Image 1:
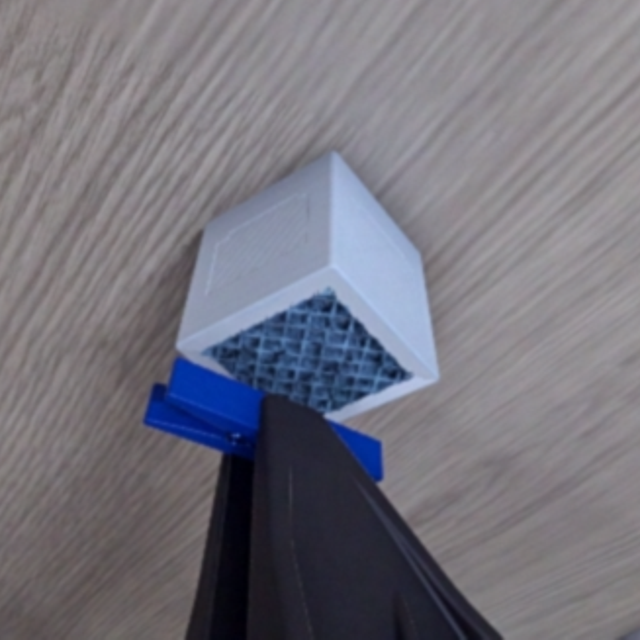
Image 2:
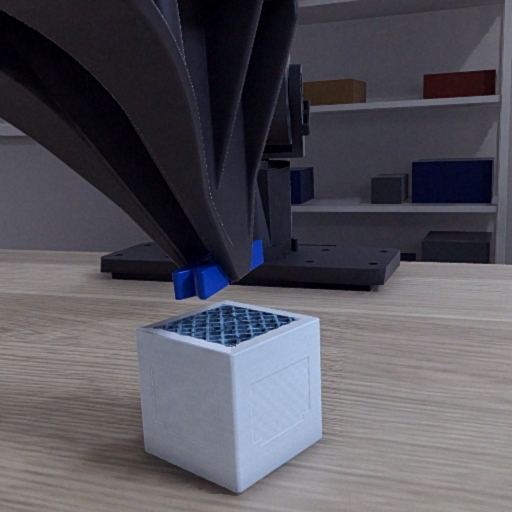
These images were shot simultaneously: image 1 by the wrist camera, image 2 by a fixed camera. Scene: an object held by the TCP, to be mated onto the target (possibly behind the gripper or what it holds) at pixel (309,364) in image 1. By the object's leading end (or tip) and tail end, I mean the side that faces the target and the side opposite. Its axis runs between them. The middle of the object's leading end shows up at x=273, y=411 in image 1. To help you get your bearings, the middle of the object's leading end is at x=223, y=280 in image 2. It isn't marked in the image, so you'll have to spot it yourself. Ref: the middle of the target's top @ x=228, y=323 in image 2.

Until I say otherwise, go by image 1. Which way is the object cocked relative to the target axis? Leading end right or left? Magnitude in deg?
0 degrees
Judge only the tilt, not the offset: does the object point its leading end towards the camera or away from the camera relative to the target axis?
towards
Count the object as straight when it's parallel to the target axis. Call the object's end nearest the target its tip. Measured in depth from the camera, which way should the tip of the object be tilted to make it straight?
Away from the camera
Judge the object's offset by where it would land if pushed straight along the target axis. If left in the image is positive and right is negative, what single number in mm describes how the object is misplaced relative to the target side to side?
+6 mm
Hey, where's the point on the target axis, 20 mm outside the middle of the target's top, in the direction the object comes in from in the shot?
x=305, y=454
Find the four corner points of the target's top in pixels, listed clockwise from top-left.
x=170, y=346, x=333, y=262, x=443, y=381, x=289, y=444
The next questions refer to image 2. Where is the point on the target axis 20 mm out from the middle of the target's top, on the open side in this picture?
x=224, y=256
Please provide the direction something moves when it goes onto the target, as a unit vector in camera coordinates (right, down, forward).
[0.04, 0.98, 0.18]
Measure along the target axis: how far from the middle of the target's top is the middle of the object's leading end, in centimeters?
1.2 cm
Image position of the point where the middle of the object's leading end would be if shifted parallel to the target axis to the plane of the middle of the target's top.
x=225, y=317
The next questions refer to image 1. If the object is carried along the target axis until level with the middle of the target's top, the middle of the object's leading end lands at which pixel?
x=278, y=362
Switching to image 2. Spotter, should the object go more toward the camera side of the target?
Yes
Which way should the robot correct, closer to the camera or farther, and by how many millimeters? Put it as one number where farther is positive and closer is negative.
-6 mm
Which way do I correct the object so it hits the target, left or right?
right
